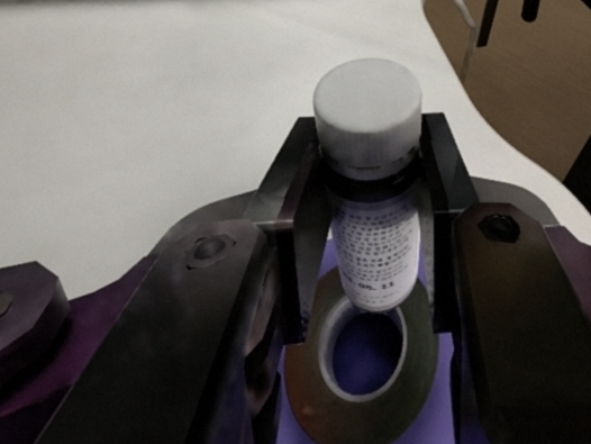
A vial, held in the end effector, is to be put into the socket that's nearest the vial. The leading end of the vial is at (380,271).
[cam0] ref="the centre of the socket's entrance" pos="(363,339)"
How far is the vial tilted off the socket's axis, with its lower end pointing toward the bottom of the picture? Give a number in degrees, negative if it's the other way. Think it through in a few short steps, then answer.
Lower end at (380,271)
50 mm back along its center line: (373,176)
If it were straight, that would be at (372,195)
The difference has a component of 19.5 px toward the top of the picture
At about 4.13 px/mm, that's 19.5 / 4.13 = 4.7 mm
Its rear end leans asin(4.7 / 50) = 5° that way, so its lower end points toward the bottom of the picture
Final answer: 5
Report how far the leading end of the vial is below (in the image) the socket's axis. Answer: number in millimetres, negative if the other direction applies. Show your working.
Lower end at (380,271), socket at (363,339)
Gap along the axis ≈ 26.4 mm
Pushed straight in, it lands at (382,295)
Its miss has a component of 44.0 px toward the top of the picture
Scale that way ≈ 3.52 px/mm
Offset = 44.0 / 3.52 = 12.5 mm
Final answer: -12.5
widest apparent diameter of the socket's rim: 103 px
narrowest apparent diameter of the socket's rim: 79 px
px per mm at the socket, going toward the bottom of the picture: 3.8
